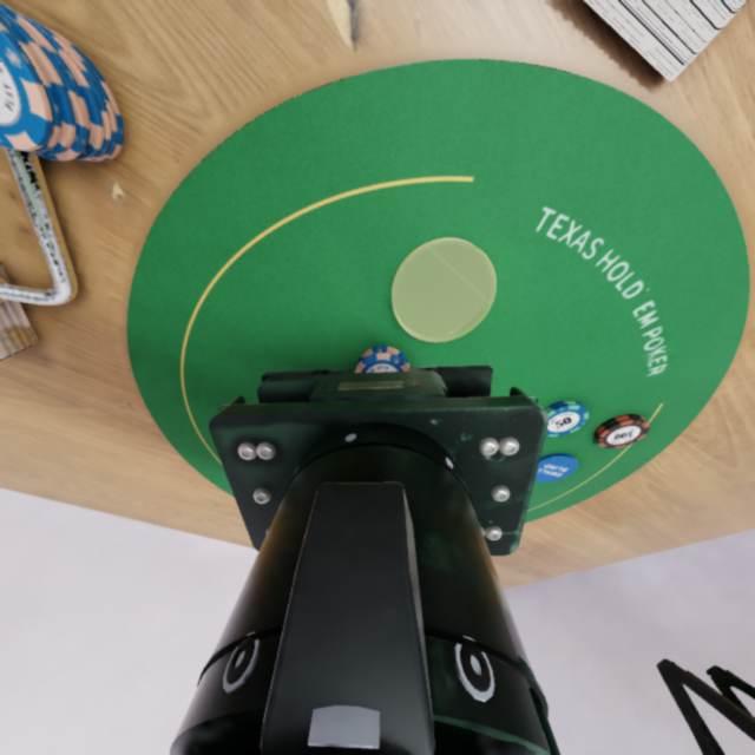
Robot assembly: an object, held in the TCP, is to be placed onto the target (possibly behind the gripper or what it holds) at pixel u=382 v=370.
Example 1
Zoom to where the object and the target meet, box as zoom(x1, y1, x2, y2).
zoom(320, 280, 440, 400)
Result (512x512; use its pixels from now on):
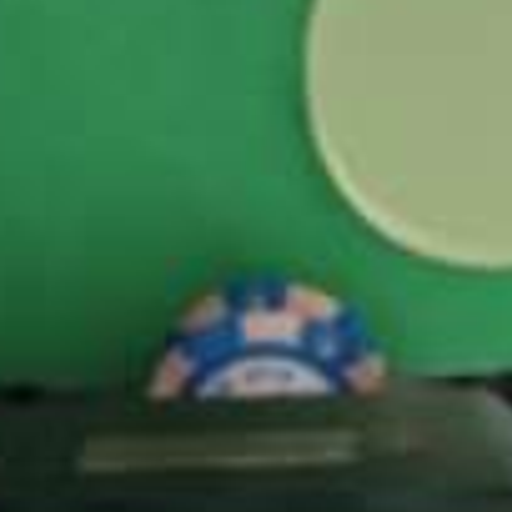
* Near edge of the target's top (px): (268, 290)
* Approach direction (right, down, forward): [0.01, -0.61, 0.79]

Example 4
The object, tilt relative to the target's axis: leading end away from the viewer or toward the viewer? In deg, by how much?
Away, 7°
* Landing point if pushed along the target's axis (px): (267, 372)

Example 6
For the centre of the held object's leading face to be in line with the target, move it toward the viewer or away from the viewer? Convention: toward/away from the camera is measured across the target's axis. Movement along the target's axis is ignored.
Away
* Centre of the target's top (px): (269, 387)
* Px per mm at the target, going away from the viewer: 4.6
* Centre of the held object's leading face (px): (267, 419)
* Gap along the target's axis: 13.2 mm
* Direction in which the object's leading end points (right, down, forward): [0.03, -0.51, 0.86]
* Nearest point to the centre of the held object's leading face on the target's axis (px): (269, 434)
